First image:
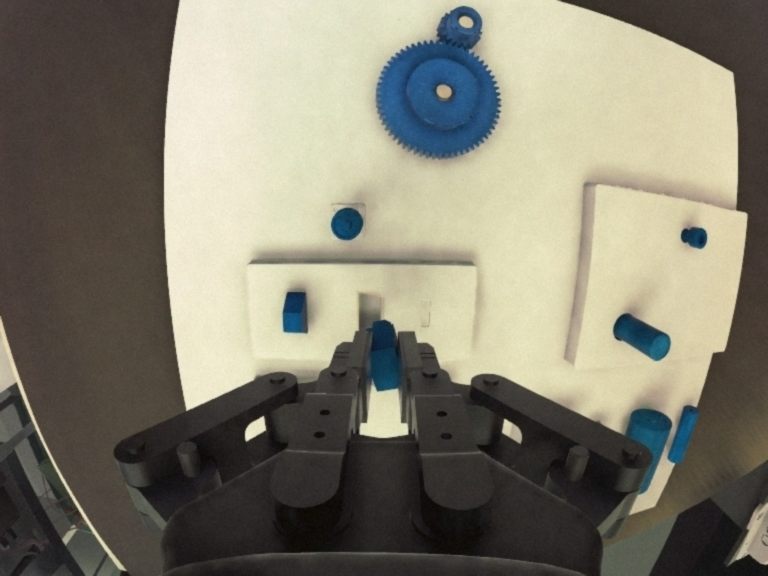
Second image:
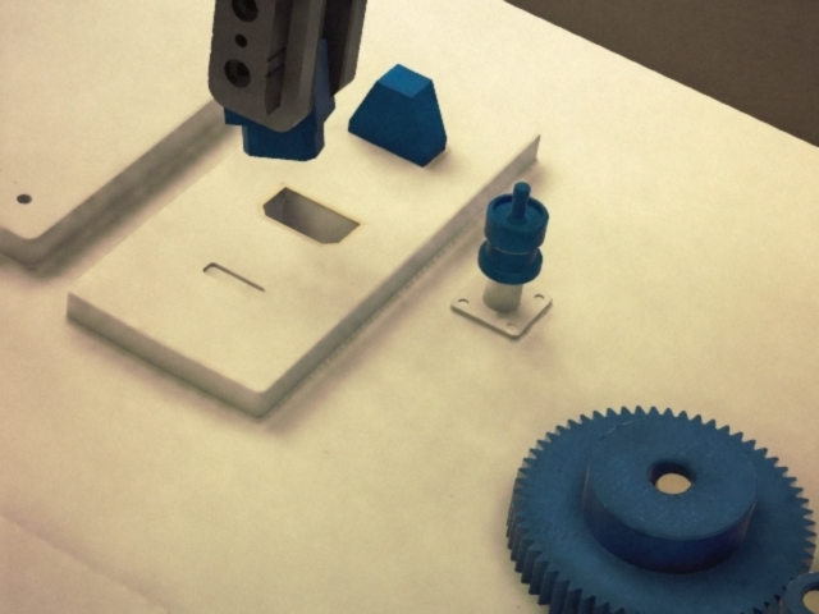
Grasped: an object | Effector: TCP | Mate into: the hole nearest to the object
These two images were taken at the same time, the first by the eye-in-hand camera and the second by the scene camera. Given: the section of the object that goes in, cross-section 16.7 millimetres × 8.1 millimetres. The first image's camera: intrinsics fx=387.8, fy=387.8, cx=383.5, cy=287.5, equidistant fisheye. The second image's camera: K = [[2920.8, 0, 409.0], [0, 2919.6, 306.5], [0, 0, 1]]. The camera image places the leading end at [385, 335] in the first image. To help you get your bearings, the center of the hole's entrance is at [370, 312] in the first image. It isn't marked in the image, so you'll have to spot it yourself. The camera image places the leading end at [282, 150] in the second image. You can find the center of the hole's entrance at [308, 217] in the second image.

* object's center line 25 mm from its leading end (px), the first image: [385, 369]
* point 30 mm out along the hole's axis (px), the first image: [371, 332]
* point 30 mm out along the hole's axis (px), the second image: [322, 109]
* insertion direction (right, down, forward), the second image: [-0.12, 0.75, 0.65]
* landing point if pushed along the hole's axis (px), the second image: [274, 222]
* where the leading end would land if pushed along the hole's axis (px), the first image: [382, 321]
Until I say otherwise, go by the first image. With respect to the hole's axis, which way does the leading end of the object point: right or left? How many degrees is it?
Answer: right, 5 deg
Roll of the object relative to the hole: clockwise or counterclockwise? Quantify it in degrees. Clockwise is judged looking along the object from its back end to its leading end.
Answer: counterclockwise, 14 deg
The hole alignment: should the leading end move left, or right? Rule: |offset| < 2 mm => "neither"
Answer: left
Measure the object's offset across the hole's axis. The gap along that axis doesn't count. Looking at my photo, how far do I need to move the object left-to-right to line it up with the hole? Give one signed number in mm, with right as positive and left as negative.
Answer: -5.7 mm
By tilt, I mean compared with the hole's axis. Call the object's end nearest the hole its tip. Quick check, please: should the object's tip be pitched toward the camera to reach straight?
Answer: No
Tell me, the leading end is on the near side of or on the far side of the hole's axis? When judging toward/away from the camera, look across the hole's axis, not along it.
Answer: far side
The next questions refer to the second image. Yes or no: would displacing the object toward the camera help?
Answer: No
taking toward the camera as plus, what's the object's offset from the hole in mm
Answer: +3.3 mm
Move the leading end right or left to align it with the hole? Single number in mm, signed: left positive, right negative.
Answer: -7.4
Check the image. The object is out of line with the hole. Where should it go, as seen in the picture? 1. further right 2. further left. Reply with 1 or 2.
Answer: 1
